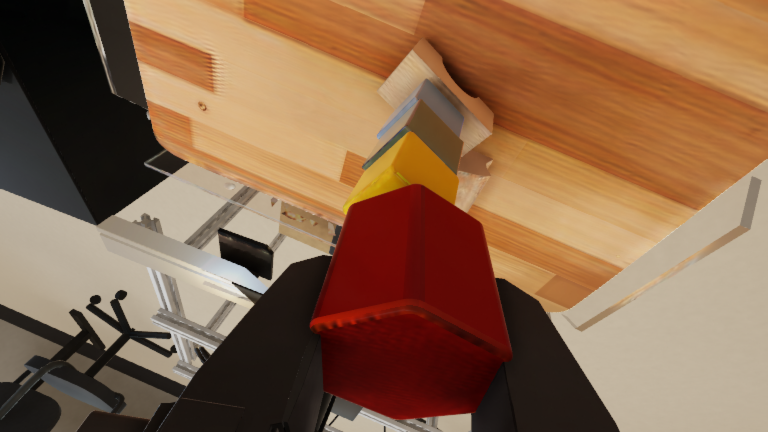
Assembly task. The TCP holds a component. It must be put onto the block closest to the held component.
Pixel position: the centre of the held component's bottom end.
(410, 242)
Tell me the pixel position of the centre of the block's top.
(393, 217)
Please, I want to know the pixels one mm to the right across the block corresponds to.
2.8
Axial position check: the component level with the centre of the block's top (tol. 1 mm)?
No
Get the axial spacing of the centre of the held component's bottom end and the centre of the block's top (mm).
16.5 mm
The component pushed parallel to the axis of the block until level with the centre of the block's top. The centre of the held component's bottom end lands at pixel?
(421, 209)
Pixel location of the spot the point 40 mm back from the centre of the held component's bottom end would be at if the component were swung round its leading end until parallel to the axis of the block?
(368, 372)
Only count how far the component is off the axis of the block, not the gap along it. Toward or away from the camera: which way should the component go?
Away from the camera
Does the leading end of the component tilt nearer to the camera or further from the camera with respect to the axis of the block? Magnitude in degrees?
Further, 7°
